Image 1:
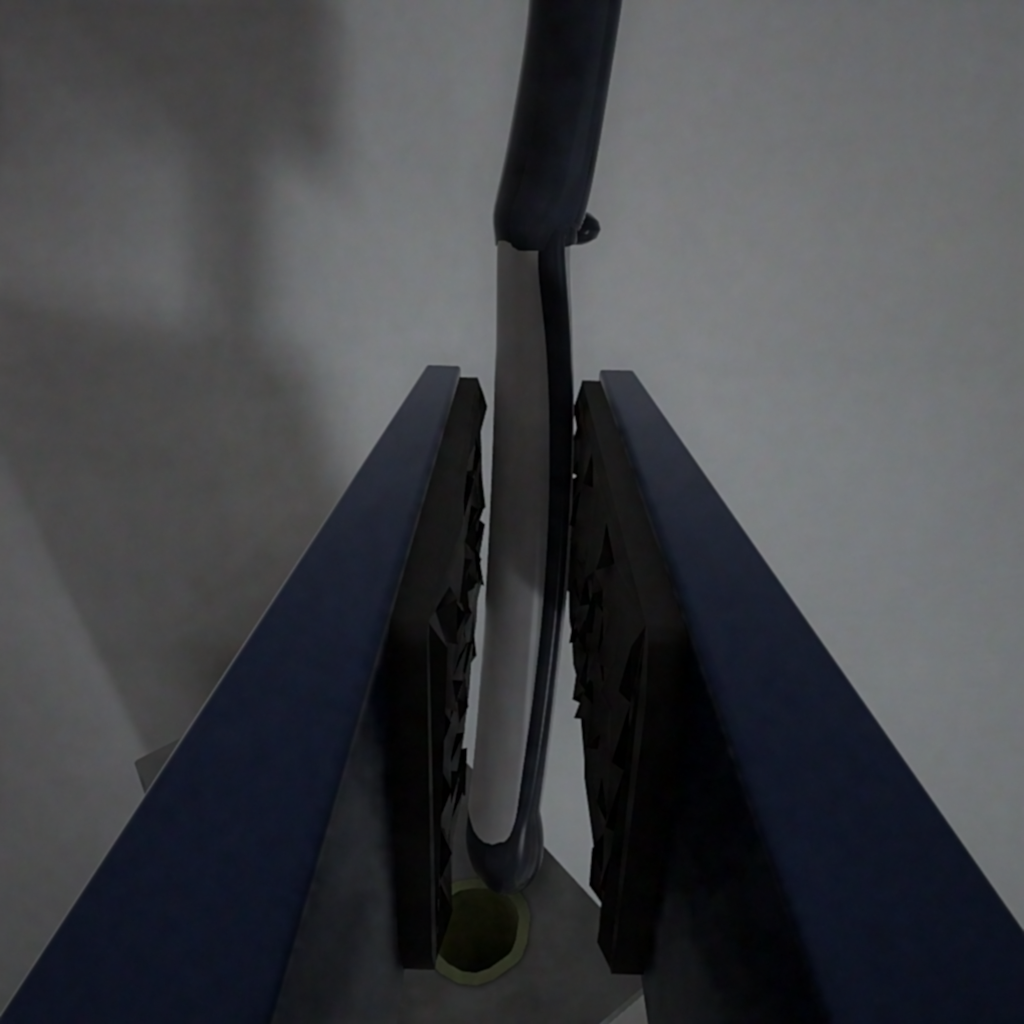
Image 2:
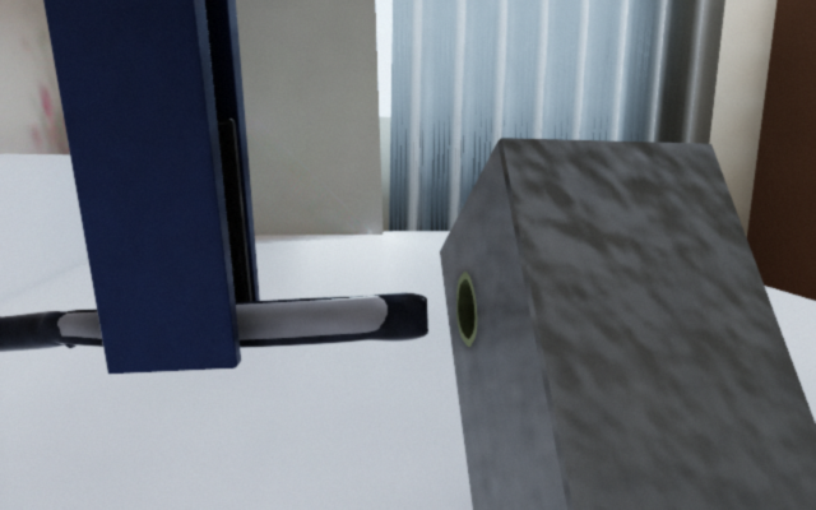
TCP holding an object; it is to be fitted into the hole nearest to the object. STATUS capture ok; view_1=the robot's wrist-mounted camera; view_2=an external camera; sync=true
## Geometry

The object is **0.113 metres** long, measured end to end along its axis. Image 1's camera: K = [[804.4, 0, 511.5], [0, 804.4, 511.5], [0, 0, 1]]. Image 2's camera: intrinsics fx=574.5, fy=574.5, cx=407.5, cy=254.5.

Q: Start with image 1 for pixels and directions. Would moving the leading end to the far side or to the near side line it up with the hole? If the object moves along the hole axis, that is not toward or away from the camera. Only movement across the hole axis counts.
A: near side
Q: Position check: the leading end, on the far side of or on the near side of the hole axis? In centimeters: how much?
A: 0.1 cm to the far side
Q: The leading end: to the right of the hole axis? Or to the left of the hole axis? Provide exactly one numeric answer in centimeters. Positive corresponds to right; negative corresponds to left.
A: 0.6
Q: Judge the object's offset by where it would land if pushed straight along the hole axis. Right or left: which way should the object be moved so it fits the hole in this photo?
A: left
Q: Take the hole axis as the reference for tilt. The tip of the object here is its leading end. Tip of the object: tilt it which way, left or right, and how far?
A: 13° to the right
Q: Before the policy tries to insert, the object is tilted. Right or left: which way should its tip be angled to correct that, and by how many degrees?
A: Right, 13 degrees
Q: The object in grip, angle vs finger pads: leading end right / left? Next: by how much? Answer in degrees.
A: 1° left
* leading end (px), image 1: [502, 871]
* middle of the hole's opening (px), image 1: [474, 927]
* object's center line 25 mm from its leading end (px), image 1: [511, 721]
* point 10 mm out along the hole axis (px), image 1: [460, 878]
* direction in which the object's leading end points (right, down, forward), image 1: [-0.05, 0.91, 0.41]
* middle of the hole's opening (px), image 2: [466, 309]
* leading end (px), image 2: [427, 315]
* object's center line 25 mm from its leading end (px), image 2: [315, 319]
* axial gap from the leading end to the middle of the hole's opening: 0.7 cm
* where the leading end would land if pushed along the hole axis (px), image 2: [458, 314]
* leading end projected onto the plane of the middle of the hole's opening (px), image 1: [511, 906]
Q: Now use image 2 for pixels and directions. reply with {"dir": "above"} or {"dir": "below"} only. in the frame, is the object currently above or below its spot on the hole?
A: {"dir": "below"}
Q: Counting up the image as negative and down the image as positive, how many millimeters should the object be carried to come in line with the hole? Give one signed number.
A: -1 mm
